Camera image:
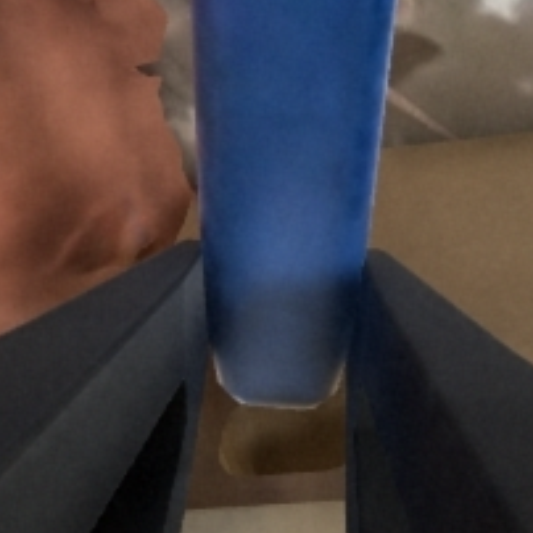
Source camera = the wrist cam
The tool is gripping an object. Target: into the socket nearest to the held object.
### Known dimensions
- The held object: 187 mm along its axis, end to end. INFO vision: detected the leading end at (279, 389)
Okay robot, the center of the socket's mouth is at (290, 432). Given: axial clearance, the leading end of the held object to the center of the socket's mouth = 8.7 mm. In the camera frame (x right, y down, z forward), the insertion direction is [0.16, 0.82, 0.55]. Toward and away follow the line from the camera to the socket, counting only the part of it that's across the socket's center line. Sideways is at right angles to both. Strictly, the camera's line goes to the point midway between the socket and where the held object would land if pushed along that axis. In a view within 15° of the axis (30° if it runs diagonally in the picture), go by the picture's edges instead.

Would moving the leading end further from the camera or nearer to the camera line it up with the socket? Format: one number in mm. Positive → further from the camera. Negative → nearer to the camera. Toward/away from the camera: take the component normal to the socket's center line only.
0

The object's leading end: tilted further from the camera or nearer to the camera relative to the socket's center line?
Further

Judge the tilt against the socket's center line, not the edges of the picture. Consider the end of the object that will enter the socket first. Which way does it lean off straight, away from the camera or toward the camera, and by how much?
Away from the camera, 13°

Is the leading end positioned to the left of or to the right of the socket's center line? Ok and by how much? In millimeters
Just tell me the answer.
0 mm

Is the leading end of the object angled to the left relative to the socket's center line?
Yes

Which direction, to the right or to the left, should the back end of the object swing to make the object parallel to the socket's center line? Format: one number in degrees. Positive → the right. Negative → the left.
-11

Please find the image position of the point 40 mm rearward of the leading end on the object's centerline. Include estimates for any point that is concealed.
(290, 142)

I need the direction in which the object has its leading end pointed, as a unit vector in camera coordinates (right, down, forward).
[-0.11, 0.75, 0.65]

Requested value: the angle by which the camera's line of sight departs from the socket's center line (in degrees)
37°

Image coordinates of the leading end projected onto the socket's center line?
(274, 389)

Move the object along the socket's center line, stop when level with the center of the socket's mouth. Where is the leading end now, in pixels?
(294, 433)

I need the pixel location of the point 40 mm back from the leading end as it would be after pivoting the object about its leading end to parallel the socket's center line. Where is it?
(180, 111)
